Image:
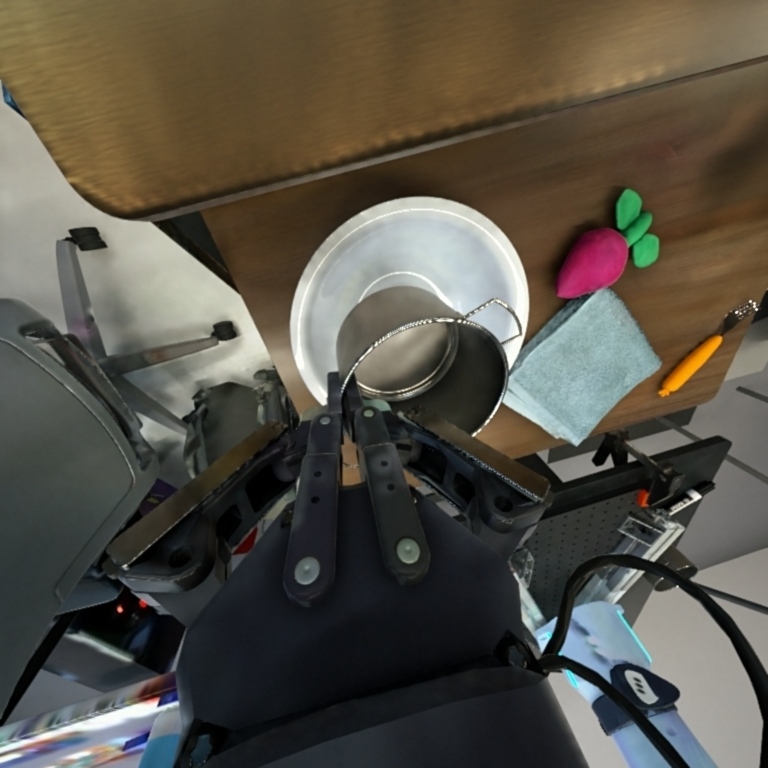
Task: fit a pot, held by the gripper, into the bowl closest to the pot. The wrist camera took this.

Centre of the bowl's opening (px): (415, 339)
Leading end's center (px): (397, 347)
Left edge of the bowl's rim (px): (302, 346)
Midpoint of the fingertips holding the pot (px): (341, 385)
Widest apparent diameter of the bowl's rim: 229 px
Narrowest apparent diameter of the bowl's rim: 206 px
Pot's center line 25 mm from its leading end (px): (406, 364)
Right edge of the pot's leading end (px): (454, 342)
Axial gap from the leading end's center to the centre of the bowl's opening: 37.2 mm
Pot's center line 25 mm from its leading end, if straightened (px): (405, 361)
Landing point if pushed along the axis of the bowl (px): (388, 331)
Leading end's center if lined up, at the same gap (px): (428, 356)
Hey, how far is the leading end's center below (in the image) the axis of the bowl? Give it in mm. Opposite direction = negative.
-8.9
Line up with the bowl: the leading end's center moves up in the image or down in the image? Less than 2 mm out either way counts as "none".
Down
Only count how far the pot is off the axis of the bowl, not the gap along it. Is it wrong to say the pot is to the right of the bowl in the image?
Yes
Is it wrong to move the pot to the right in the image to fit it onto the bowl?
No
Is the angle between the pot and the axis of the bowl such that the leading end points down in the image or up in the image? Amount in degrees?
5° up
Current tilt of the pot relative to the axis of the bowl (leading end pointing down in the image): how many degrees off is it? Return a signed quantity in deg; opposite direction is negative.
-5
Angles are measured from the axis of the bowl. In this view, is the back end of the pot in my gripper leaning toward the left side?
No
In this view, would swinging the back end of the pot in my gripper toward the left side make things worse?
No
